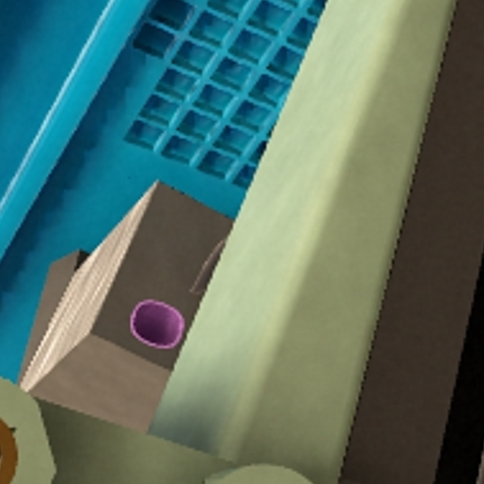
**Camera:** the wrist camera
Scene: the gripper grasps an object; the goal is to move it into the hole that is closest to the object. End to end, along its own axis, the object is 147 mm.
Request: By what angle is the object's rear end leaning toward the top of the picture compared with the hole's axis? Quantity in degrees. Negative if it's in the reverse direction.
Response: -1
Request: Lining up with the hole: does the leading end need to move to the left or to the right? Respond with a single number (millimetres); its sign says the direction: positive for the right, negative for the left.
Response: 5.0
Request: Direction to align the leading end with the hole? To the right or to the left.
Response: Right
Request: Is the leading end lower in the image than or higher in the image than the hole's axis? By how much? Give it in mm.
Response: Lower, 5.3 mm
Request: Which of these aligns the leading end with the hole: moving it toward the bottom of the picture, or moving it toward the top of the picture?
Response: Up
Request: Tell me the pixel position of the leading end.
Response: (192, 293)
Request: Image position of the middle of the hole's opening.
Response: (157, 324)
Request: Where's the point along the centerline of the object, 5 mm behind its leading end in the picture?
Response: (204, 283)
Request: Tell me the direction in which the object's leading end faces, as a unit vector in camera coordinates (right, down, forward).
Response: [-0.48, 0.37, 0.79]
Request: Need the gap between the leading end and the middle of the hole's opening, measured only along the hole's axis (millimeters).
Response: 31.3 mm
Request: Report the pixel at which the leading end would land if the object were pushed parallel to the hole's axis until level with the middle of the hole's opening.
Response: (127, 348)
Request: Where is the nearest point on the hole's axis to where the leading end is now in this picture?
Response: (224, 266)
